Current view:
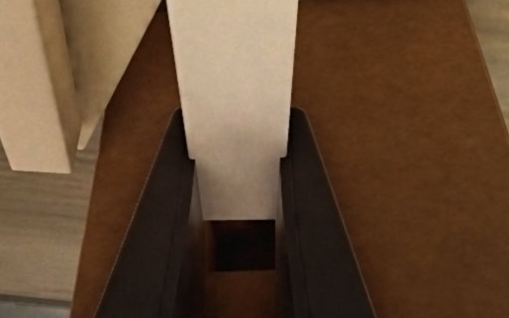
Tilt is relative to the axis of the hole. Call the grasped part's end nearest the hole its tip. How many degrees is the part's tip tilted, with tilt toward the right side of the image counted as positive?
-5°
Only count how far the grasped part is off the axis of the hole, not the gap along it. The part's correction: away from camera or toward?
Away from the camera.
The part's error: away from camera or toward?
Toward the camera.
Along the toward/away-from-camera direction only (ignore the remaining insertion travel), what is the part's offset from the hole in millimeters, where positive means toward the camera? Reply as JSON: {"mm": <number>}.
{"mm": 2}
